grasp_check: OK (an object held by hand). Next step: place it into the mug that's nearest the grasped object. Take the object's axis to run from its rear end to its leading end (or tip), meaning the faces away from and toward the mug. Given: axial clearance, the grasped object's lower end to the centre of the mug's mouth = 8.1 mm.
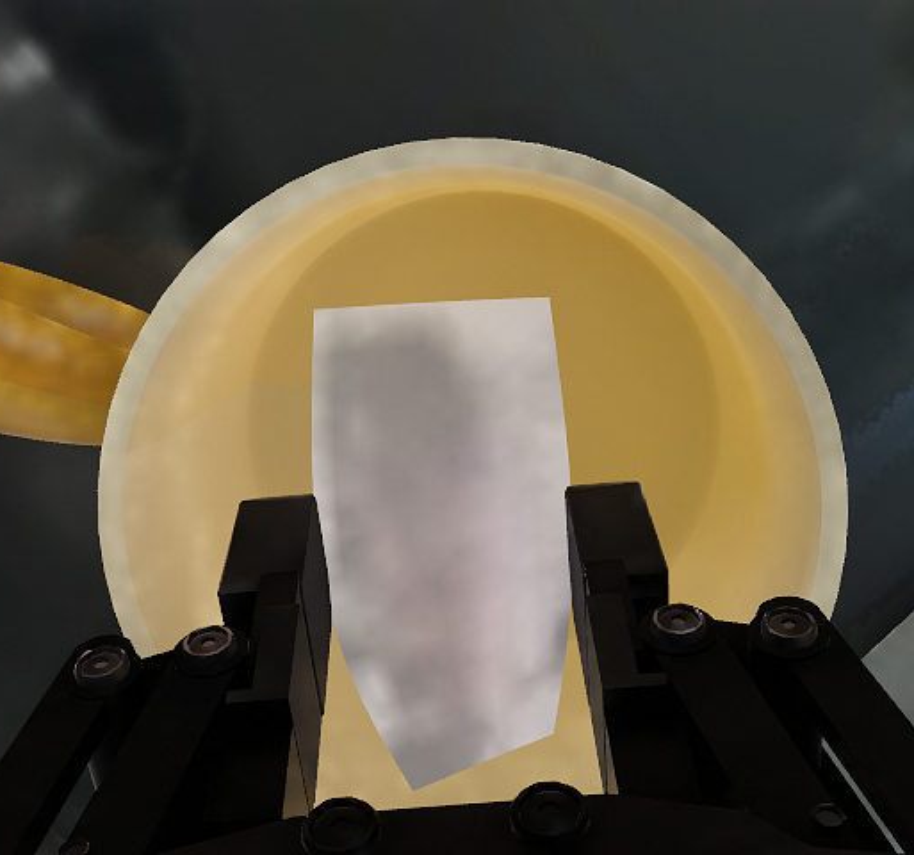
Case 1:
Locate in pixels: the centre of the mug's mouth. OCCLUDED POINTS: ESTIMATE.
(465,522)
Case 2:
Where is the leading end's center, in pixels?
(444,574)
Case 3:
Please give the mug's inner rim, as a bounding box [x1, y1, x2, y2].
[116, 164, 820, 850]
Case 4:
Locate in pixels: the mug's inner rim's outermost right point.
(827,527)
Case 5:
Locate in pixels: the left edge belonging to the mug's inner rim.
(115,517)
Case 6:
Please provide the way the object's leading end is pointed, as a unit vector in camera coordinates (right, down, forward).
[0.02, 0.10, 0.99]
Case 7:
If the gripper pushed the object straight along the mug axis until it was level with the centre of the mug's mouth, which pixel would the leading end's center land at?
(447,557)
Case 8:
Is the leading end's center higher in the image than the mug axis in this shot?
No
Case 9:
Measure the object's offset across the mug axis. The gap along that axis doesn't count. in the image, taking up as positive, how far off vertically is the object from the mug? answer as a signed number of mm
-4.4 mm
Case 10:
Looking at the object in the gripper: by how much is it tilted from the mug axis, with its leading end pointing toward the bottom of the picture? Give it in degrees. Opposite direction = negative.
15
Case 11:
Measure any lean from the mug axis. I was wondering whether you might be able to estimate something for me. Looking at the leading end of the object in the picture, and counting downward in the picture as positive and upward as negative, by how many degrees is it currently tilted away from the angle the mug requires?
+15°
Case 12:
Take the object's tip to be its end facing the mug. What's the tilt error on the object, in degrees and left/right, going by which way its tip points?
2° left
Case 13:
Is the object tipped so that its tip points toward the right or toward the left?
Its tip points toward the left.
